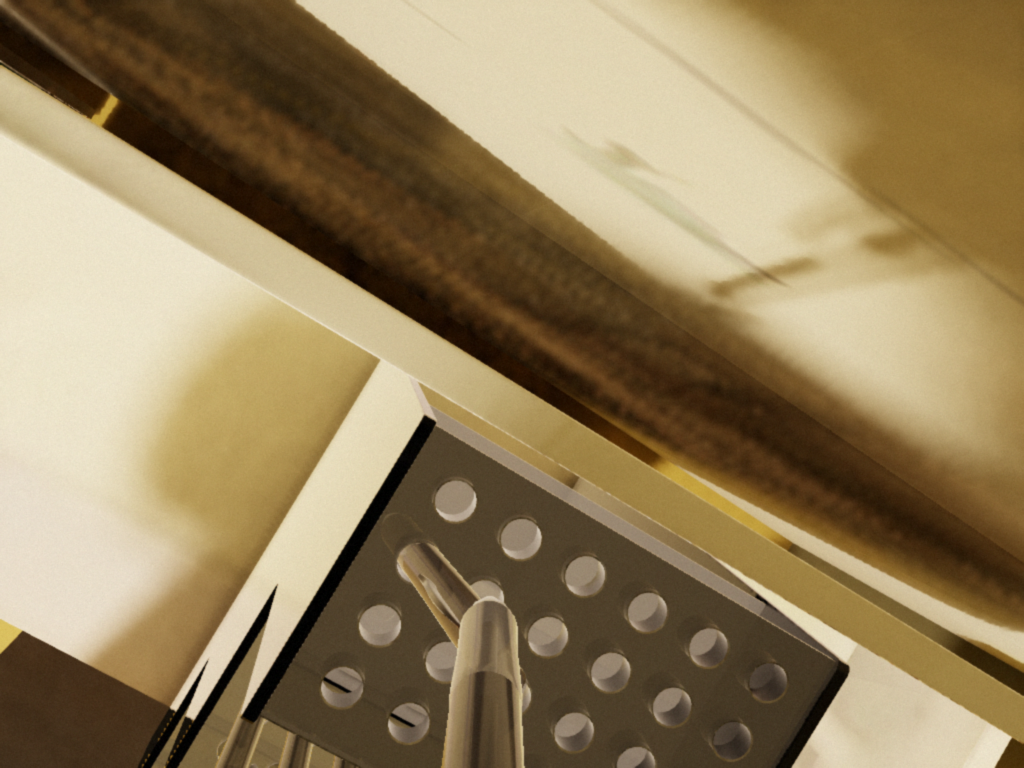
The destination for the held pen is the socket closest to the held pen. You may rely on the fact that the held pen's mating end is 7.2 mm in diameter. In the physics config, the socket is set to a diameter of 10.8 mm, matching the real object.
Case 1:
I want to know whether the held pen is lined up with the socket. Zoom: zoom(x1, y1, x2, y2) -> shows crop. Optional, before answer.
zoom(330, 410, 600, 680)
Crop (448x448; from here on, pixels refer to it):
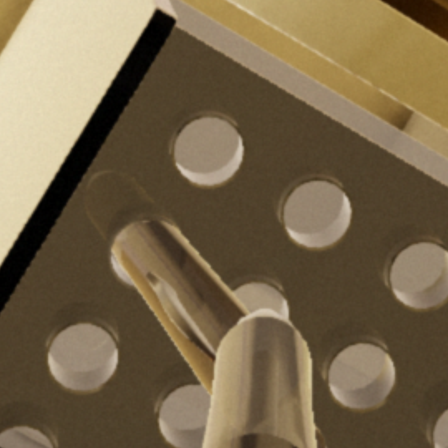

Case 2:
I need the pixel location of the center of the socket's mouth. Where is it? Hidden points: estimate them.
(208, 151)

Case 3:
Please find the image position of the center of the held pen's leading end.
(265, 321)

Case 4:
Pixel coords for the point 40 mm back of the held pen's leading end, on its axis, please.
(260, 434)

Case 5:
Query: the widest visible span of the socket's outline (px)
69 px

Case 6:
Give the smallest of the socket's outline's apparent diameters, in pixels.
67 px

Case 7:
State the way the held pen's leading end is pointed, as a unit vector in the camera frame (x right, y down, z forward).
[-0.01, -0.07, 1.00]

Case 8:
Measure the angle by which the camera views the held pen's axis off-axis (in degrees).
16°

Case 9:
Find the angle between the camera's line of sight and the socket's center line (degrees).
12°

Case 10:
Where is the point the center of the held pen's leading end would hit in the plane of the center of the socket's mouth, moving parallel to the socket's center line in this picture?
(208, 193)

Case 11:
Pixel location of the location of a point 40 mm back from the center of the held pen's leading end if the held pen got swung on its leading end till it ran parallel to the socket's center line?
(316, 439)

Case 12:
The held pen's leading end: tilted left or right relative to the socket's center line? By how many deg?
right, 8°

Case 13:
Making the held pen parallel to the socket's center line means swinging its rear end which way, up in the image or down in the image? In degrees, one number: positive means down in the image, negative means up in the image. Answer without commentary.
1

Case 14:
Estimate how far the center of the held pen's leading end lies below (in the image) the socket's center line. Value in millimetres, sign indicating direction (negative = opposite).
7

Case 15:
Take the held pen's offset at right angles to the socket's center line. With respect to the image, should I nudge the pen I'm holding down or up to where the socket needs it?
up
